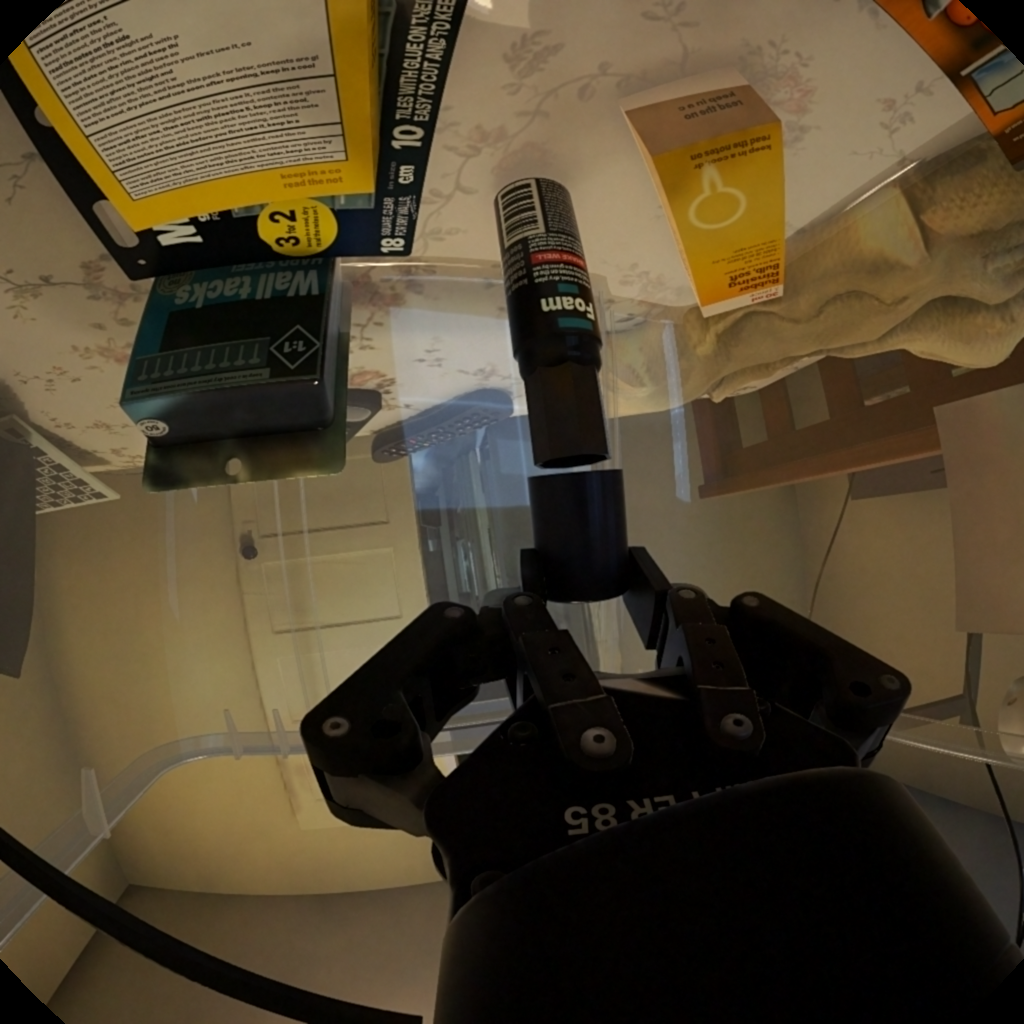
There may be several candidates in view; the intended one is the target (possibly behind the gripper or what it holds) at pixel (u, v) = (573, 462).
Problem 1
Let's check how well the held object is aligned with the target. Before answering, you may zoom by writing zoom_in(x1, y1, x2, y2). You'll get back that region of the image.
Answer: zoom_in(470, 400, 670, 600)
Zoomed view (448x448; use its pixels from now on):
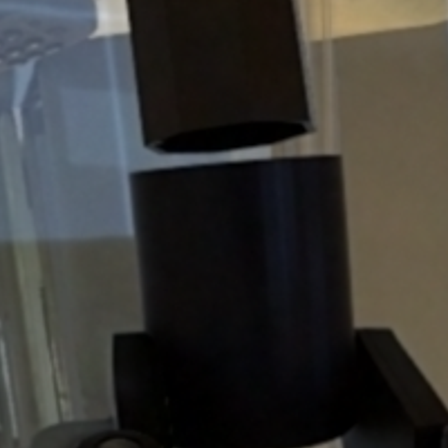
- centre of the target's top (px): (232, 139)
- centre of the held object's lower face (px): (235, 163)
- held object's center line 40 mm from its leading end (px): (254, 409)
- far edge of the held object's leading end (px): (235, 166)
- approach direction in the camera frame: [-0.11, -0.99, 0.07]
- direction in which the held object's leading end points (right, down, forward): [-0.09, -1.00, -0.05]
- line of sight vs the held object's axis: 89 deg
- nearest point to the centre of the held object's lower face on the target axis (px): (235, 164)
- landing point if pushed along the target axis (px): (231, 138)

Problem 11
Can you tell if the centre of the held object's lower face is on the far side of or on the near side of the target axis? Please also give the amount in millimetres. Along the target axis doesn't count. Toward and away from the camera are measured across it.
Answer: Hard to tell from this view: probably between 3.0 mm to the near side and 7.0 mm to the far side. I'd look again from closer, or from another side.

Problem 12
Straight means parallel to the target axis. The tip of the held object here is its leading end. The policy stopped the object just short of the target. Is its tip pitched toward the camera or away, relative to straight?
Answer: Its tip is pitched toward the camera.

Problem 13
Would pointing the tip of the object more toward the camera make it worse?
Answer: Yes

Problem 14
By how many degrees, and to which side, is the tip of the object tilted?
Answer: 2° to the right

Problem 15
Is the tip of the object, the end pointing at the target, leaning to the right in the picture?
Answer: Yes
